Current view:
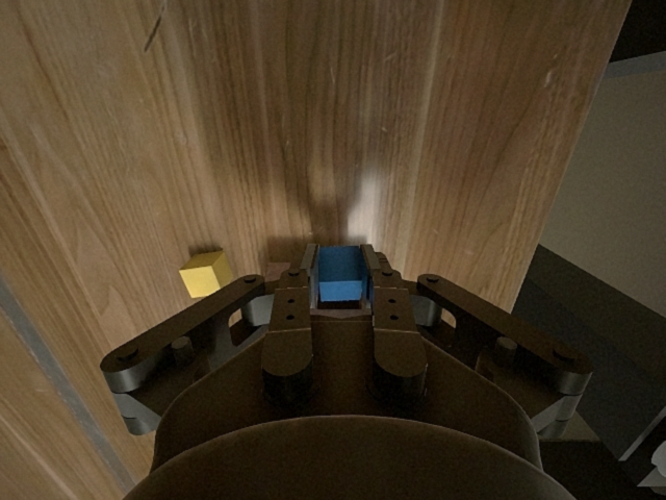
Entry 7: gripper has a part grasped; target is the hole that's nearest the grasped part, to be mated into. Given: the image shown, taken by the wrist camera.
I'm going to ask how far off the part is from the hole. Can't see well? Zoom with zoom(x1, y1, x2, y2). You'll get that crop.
zoom(280, 220, 390, 330)
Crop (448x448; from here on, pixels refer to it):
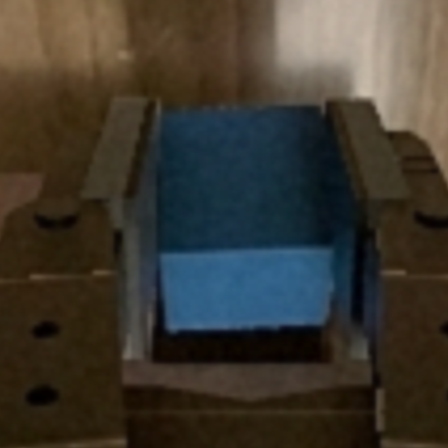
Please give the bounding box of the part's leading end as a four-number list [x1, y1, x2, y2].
[164, 189, 326, 332]
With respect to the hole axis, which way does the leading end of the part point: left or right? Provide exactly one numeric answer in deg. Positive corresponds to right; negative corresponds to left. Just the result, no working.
0
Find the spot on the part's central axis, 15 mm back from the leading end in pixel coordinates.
(243, 210)
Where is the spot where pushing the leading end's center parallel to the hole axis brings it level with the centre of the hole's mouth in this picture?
(242, 267)
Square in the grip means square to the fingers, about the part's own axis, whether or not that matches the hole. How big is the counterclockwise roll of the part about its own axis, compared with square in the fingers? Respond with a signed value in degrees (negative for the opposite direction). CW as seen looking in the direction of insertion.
3
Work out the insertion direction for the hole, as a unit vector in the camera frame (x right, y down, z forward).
[0.00, 0.65, 0.76]
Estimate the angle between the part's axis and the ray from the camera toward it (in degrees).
28 deg
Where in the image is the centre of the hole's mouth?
(237, 283)
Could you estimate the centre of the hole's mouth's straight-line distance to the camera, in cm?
17.7 cm
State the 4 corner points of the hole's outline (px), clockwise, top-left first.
(152, 210), (321, 210), (333, 364), (144, 364)
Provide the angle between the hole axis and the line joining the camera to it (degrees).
32 deg
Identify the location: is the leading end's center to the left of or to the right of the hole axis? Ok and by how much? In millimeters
right, 0.6 mm
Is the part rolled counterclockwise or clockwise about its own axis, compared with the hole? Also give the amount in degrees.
counterclockwise, 2 deg
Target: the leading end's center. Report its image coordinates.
(242, 257)
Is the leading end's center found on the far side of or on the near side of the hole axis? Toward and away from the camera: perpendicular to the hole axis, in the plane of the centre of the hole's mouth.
far side
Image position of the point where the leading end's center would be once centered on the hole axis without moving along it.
(238, 273)
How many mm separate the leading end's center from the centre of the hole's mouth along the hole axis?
3.0 mm
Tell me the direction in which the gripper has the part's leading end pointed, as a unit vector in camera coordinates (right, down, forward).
[0.01, 0.58, 0.82]
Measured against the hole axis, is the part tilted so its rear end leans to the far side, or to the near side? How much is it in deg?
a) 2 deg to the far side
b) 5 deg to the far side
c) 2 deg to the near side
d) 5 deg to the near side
d
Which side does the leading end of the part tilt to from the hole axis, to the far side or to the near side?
far side
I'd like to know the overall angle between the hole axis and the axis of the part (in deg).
5 deg
